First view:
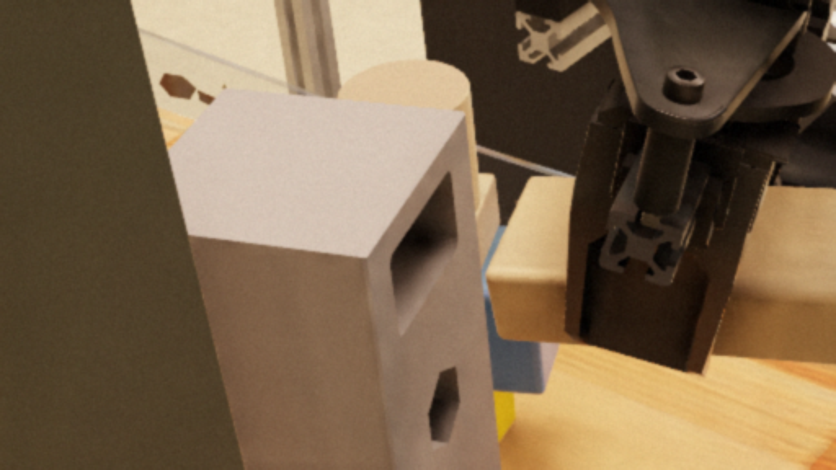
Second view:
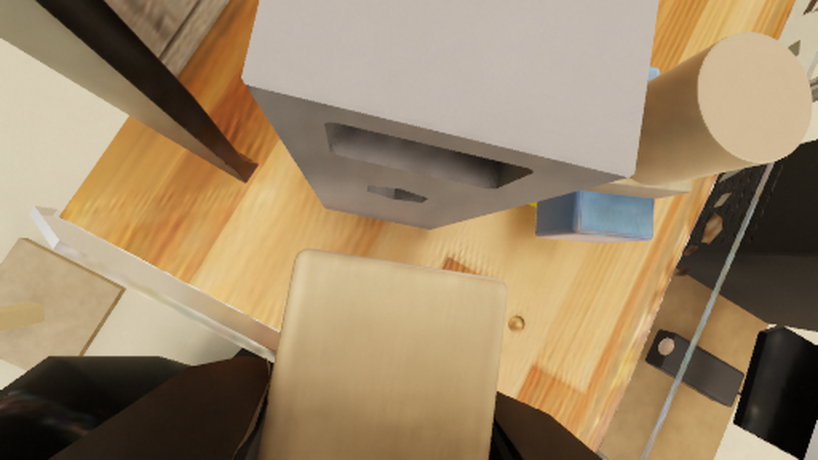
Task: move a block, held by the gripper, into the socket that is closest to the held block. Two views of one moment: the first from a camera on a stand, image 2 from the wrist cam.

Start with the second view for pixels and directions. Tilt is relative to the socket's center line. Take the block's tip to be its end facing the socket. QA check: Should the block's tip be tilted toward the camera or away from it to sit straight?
The tip should be tilted 3° toward the camera.
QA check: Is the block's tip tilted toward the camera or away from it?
The tip is tilted 3° away from the camera.
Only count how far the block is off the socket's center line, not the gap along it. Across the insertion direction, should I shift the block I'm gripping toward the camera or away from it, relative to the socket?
I should shift it away from the camera.
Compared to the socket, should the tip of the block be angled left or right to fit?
Right.
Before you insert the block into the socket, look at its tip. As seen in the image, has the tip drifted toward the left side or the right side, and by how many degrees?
The left side, 2 degrees
